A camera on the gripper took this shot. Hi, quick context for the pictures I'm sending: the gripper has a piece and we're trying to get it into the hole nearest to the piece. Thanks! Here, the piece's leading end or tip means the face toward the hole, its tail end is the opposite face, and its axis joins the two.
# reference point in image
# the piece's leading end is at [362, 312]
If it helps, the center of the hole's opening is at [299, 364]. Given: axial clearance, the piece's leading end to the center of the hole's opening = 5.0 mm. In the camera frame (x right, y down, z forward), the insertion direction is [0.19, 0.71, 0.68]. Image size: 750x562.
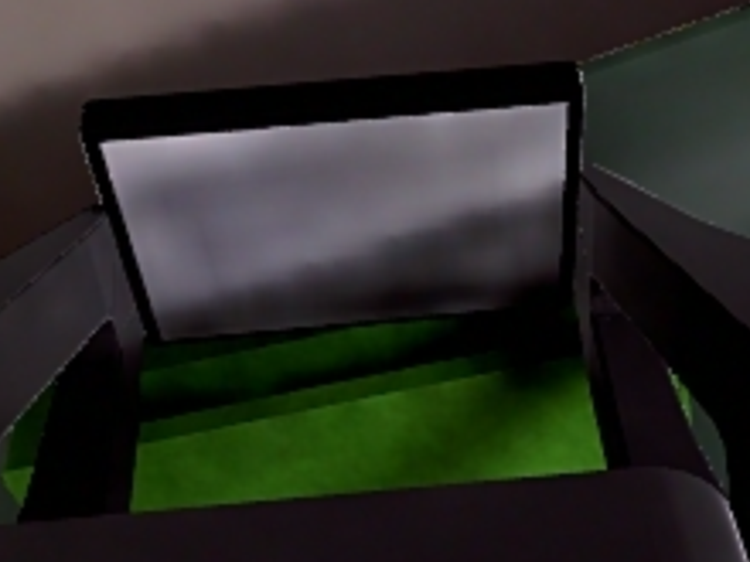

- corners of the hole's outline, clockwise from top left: [93, 382], [510, 295], [518, 345], [83, 434]
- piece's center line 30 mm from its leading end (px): [337, 120]
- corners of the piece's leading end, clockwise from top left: [149, 314], [568, 275], [575, 309], [146, 350]
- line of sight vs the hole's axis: 47°
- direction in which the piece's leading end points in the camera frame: [0.02, 0.67, 0.74]
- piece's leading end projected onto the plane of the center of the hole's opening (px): [372, 340]
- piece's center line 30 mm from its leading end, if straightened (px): [288, 111]

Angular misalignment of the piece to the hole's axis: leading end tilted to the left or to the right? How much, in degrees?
left, 8°

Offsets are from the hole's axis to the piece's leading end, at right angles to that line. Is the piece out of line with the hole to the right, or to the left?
right

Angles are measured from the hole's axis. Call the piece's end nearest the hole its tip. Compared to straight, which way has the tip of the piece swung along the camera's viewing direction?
Away from the camera

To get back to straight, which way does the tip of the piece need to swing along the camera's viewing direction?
Toward the camera

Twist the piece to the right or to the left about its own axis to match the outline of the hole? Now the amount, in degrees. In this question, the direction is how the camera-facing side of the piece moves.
0°
